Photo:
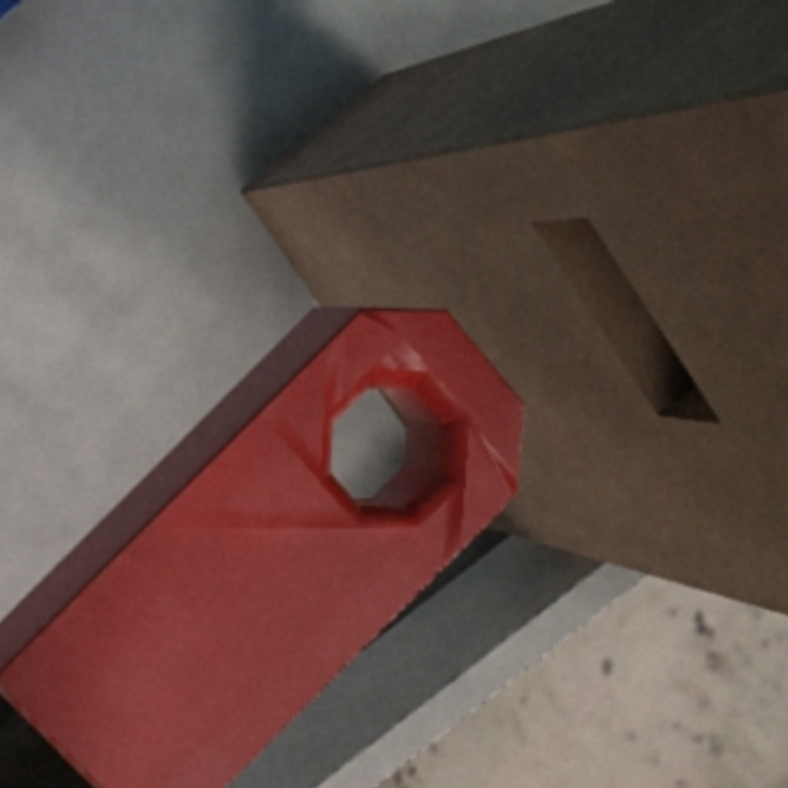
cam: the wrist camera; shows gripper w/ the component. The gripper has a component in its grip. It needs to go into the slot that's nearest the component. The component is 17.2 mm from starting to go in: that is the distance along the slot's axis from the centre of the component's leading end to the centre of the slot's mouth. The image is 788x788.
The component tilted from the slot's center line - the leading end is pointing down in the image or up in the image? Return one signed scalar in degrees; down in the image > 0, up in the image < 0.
-7

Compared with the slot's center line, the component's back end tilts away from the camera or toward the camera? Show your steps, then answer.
If it were straight, the component would be seen about 73° from end-on
It's seen about 71° from end-on
Its back end leans 73 - 71 = 2° toward the camera, so its leading end points away from the camera
Answer: toward

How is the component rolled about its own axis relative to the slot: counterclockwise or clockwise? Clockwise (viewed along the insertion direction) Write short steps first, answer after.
Across its leading end, its midline runs from [408, 294] to [507, 414]
Matched to the slot, that would run from [407, 294] to [509, 414]
So it's rolled about 3° clockwise
Answer: clockwise

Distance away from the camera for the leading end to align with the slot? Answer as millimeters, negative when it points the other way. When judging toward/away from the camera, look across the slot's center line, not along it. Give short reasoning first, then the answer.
Leading end at [459, 355], slot at [624, 321]
Gap along the axis ≈ 17.2 mm
Pushed straight in, it lands at [634, 217]
Its miss has a component of 74.2 px toward the camera
Scale that way ≈ 4.92 px/mm
Offset = 74.2 / 4.92 = 15.1 mm
Answer: +15.1

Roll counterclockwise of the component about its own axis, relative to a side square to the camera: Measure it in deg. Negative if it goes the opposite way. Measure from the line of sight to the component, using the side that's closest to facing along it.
-21
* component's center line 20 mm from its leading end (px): [279, 534]
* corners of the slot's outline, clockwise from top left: [530, 222], [587, 216], [722, 424], [658, 416]
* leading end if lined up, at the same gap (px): [465, 446]
